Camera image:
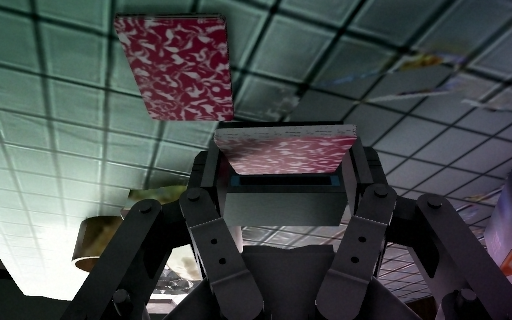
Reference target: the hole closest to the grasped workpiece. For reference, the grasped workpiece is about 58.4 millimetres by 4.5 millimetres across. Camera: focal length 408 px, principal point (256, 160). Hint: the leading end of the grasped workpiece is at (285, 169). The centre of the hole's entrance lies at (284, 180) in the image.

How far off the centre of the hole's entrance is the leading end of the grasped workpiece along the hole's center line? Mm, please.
18.5 mm
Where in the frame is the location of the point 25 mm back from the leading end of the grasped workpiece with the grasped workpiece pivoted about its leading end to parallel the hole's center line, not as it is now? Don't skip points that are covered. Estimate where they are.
(285, 148)
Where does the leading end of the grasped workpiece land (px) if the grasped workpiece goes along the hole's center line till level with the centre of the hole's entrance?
(284, 183)
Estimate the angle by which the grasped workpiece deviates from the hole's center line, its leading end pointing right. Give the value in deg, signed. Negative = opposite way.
0
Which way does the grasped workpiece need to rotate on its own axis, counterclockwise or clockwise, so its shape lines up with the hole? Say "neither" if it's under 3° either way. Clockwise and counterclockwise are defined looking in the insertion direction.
neither
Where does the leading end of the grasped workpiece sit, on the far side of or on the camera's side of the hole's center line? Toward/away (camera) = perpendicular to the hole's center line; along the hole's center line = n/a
Camera's side
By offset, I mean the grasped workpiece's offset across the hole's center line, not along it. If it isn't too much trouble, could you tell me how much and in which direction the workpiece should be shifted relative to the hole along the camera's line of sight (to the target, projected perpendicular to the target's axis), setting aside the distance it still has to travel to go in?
2.2 mm away from the camera
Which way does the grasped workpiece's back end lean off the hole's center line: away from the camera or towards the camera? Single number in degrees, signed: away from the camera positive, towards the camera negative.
-19
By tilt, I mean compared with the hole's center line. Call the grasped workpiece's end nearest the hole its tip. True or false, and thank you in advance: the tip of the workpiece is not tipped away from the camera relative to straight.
False
